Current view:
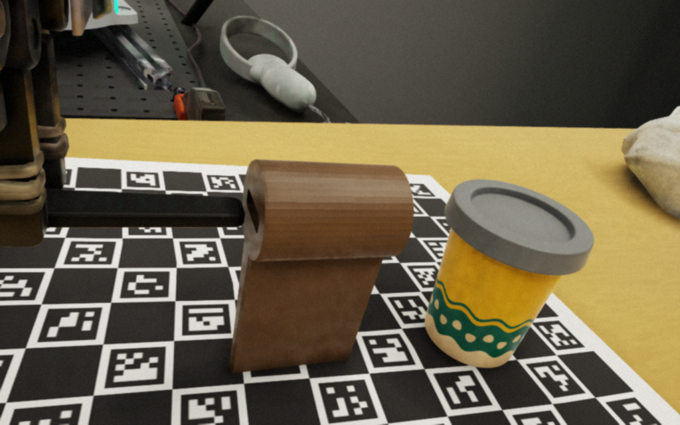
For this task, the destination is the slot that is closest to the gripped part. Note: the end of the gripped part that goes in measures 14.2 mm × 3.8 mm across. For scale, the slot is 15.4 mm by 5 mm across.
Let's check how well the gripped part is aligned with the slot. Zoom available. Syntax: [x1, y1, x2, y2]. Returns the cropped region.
[20, 100, 280, 360]
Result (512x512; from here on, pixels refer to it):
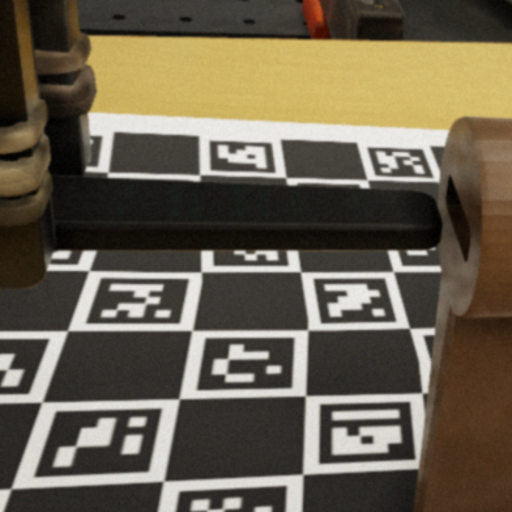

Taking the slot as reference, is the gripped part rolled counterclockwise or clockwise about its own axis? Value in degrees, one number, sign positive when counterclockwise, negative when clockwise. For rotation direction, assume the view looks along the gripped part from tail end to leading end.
7.3

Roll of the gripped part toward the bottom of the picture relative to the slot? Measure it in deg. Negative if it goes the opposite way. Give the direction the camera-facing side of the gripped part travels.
-7.3

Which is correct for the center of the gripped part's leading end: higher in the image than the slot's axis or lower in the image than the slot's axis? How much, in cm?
0.0 cm

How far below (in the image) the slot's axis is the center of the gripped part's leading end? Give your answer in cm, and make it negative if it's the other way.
0.0

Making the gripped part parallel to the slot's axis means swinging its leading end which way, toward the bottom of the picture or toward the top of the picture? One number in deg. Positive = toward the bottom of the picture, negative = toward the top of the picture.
-1.1

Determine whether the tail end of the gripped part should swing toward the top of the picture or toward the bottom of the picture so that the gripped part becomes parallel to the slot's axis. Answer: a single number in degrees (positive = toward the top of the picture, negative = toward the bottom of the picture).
-1.1

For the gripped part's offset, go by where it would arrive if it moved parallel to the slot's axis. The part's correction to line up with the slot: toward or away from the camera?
Toward

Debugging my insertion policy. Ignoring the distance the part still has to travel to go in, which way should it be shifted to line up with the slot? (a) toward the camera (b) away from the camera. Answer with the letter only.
a

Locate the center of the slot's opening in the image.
(457, 217)

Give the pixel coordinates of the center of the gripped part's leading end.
(439, 219)

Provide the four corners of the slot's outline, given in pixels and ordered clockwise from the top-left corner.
(449, 171), (471, 233), (466, 266), (445, 202)

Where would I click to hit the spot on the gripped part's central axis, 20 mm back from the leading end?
(283, 215)

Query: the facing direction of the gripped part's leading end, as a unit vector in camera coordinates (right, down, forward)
[0.92, 0.02, 0.39]

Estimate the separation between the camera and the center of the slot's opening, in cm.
13.2 cm

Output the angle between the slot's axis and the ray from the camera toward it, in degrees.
77.2

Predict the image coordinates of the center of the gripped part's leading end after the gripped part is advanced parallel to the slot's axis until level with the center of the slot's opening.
(449, 219)
